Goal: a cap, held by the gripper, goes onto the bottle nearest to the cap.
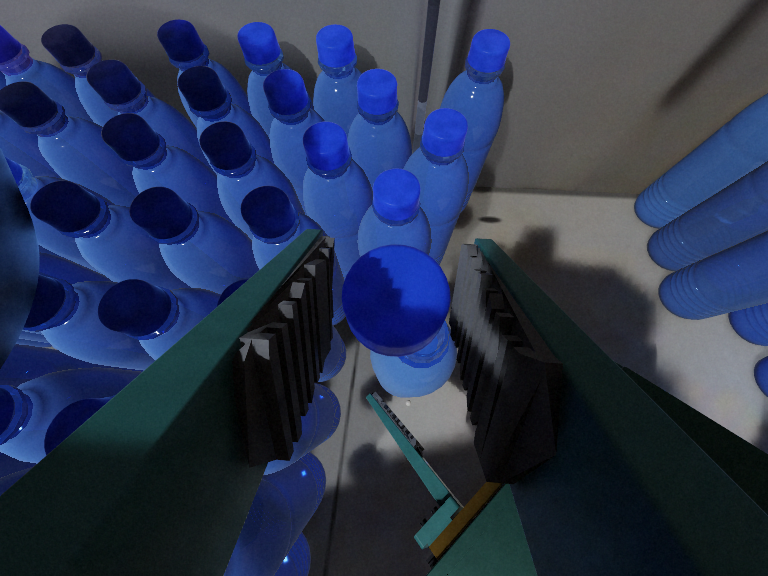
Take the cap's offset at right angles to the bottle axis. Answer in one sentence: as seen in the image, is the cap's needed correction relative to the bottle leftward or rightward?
Its needed correction is rightward.
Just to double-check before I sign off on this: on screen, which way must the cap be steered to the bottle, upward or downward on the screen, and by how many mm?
Upward, 5 mm
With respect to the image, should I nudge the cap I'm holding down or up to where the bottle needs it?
up
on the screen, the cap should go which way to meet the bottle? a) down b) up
b
